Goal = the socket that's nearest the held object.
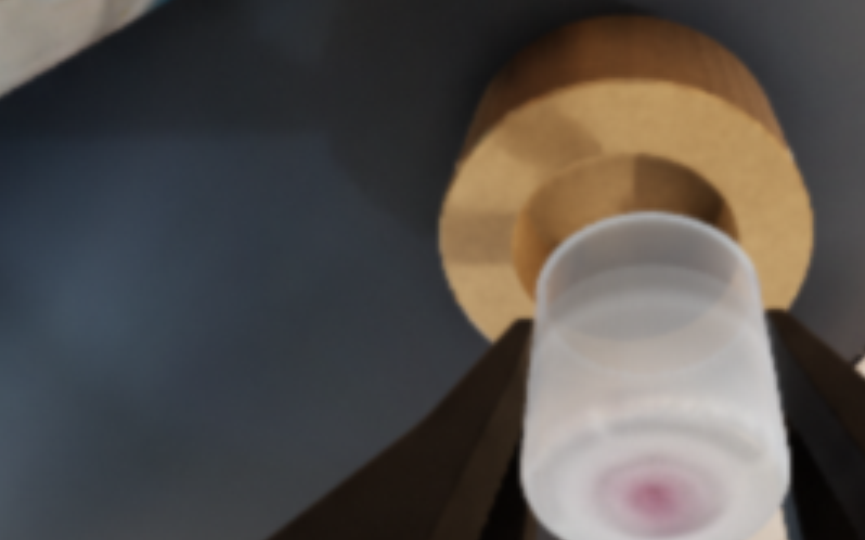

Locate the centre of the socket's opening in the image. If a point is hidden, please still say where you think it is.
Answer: [625, 253]

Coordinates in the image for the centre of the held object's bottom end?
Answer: [647, 301]

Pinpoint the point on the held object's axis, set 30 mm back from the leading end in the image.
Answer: [654, 463]

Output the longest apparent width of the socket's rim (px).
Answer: 228 px

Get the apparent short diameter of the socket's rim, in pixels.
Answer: 187 px

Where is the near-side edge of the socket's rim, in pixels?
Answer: [620, 152]

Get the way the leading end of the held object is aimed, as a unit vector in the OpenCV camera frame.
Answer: [0.01, -0.55, 0.84]

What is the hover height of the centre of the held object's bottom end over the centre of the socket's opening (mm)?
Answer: 12.8 mm

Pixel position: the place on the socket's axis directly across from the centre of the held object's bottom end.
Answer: [627, 300]

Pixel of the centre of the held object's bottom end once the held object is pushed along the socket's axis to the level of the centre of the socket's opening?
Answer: [644, 254]

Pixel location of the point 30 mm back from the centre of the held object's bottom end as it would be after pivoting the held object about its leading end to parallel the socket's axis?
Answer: [657, 453]

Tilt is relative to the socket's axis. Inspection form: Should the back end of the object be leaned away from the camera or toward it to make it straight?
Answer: The back end should be leaned 3° toward the camera.

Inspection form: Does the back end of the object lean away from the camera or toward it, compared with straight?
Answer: The back end leans 3° away from the camera.
